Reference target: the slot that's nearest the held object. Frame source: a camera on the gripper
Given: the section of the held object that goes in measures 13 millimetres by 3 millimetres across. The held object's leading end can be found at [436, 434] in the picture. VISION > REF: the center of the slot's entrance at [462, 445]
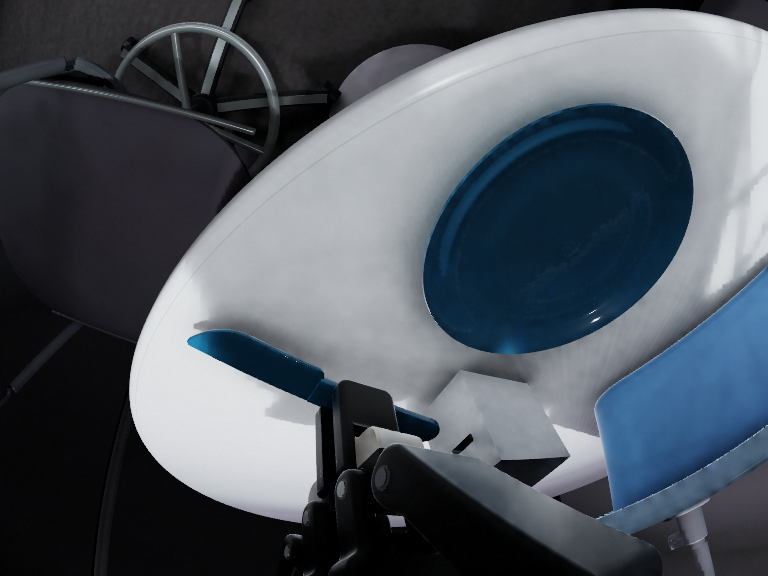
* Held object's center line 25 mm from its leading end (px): [385, 416]
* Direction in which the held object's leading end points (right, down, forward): [0.85, 0.45, 0.28]
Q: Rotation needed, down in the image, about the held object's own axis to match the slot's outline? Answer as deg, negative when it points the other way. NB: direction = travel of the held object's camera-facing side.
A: 2
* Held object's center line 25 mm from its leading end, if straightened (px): [384, 428]
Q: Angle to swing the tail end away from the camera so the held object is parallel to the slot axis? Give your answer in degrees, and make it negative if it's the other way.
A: -3
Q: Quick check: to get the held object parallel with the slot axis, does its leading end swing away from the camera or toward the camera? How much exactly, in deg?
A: 3° away
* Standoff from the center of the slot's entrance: 10 mm
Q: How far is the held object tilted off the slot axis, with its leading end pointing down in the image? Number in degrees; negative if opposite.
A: 11
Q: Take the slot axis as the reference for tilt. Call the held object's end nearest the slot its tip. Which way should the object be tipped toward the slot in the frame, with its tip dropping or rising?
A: rising
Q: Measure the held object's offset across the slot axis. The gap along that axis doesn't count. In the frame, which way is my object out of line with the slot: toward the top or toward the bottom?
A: top
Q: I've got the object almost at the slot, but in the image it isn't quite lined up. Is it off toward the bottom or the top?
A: top
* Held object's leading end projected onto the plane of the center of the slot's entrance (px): [454, 435]
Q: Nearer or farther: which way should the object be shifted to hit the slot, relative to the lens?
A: Nearer
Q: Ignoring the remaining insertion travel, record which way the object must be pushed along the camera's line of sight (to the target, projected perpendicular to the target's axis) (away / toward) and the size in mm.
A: Toward, 6 mm
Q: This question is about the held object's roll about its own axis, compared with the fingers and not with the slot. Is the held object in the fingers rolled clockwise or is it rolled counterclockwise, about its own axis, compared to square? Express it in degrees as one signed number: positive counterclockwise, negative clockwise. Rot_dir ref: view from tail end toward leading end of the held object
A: 1
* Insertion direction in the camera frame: [0.87, 0.29, 0.41]
